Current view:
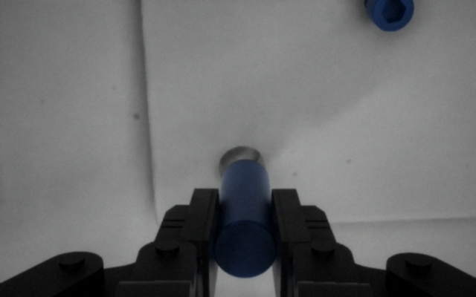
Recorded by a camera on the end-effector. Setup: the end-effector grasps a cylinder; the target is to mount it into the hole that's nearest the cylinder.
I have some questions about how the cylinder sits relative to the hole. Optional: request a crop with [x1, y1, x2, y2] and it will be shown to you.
[170, 60, 400, 290]
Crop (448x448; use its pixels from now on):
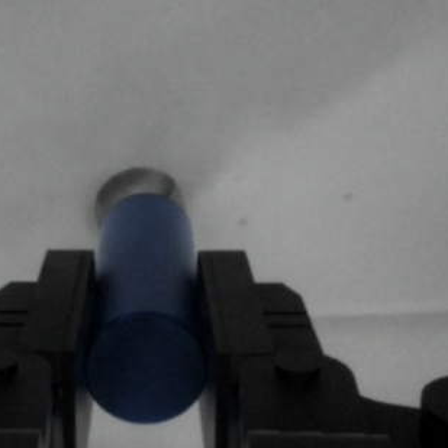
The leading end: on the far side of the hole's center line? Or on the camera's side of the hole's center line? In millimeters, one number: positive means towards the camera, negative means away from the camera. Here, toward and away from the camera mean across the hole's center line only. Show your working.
Leading end at (146, 236), hole at (139, 209)
Gap along the axis ≈ 14.1 mm
Pushed straight in, it lands at (139, 199)
Its miss has a component of 9.4 px towards the camera
Scale that way ≈ 4.84 px/mm
Offset = 9.4 / 4.84 = 1.9 mm
Answer: 1.9
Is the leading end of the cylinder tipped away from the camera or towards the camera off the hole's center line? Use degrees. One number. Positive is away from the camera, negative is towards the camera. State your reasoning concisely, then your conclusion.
Leading end at (146, 236)
50 mm back along its center line: (145, 369)
If it were straight, that would be at (181, 417)
The difference has a component of 50.8 px towards the camera
At about 6.33 px/mm, that's 50.8 / 6.33 = 8.0 mm
Its tail end leans asin(8.0 / 50) = 9° that way, so its leading end points away from the camera
Answer: 9
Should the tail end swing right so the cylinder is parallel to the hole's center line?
yes
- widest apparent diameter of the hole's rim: 91 px
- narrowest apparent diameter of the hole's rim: 80 px
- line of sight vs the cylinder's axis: 20 degrees
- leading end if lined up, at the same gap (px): (146, 246)
